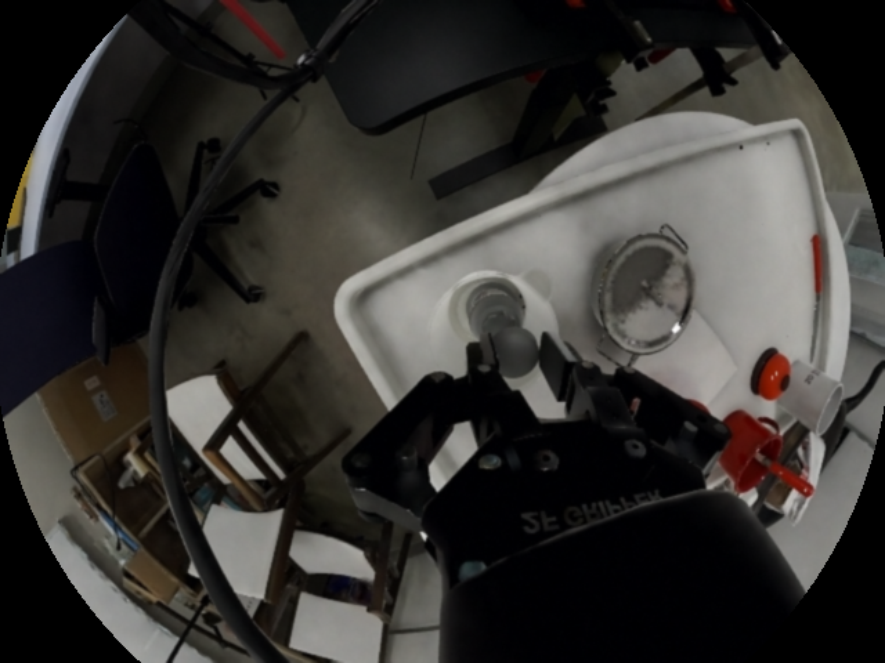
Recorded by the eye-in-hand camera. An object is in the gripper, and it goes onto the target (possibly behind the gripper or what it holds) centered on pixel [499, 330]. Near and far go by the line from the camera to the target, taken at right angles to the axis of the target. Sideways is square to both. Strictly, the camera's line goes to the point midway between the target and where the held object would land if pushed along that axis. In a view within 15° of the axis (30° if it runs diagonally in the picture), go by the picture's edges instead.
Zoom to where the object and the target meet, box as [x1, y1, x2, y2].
[420, 280, 560, 420]
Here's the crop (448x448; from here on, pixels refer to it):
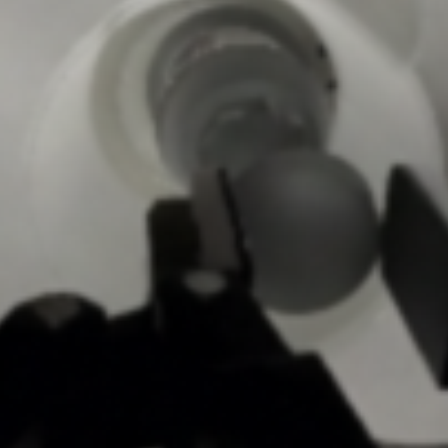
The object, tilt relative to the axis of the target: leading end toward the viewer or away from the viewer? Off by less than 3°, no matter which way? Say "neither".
toward
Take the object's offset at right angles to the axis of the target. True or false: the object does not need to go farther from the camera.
True
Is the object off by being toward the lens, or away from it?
Away from the lens, 6.0 mm.
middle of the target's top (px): [254, 161]
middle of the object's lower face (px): [296, 226]
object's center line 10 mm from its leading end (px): [307, 252]
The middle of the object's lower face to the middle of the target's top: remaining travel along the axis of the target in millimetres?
Hard to tell from this far: about 7 to 28 mm. A closer look would help.
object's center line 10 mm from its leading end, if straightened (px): [303, 247]
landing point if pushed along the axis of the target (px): [279, 182]
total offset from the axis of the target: 6.8 mm
